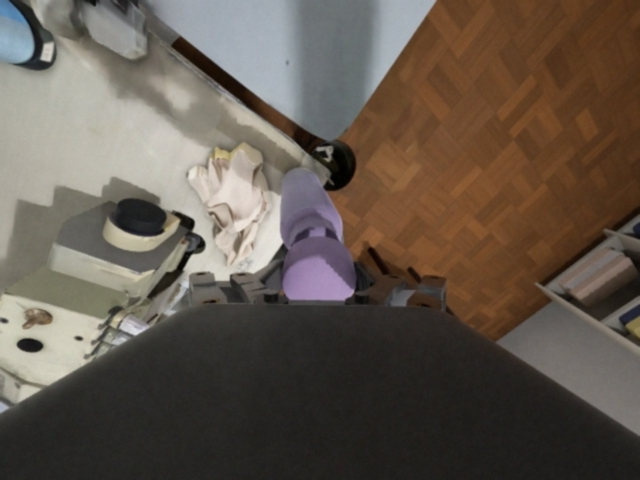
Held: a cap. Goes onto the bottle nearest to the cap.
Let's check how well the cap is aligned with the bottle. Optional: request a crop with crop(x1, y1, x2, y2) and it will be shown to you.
crop(250, 180, 380, 310)
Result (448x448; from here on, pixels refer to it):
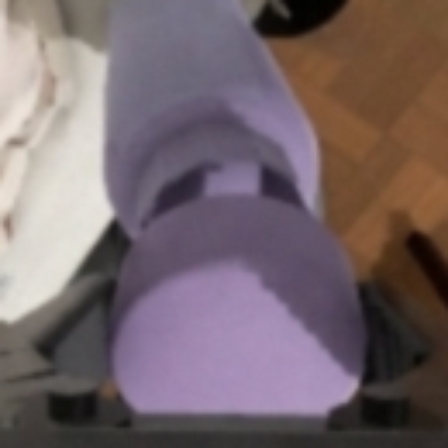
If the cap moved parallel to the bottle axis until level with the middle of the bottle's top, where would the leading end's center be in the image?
(222, 232)
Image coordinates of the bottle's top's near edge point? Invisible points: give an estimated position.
(210, 159)
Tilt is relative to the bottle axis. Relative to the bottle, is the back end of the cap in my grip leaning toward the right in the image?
No
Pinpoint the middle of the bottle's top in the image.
(229, 239)
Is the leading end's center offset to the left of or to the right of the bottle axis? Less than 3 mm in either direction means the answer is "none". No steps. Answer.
none
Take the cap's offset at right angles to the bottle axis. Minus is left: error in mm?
-1.5 mm
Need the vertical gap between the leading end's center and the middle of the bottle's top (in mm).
28.0 mm
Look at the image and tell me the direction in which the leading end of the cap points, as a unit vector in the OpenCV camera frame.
[0.00, -0.53, 0.85]
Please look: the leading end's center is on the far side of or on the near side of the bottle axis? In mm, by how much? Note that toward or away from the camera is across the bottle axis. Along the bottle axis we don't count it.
near side, 2.8 mm
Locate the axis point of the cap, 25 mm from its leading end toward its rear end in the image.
(236, 364)
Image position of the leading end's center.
(236, 290)
